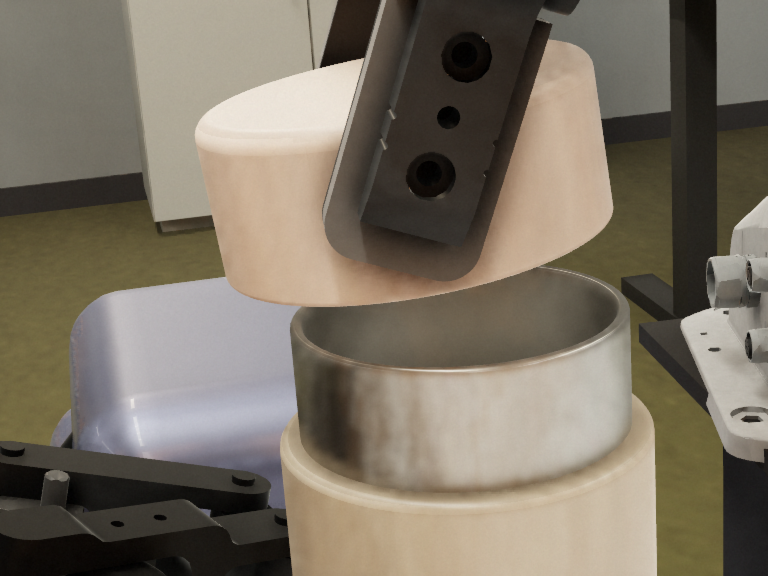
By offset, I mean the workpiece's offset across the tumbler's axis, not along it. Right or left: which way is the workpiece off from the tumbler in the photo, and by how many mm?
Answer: Left, 5.9 mm

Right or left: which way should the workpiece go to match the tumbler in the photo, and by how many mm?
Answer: Right, 5.9 mm

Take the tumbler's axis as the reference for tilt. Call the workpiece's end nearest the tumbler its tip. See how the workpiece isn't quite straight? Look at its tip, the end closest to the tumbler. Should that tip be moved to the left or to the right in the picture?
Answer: Left

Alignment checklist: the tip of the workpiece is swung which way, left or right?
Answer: right

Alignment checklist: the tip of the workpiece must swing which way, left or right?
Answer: left
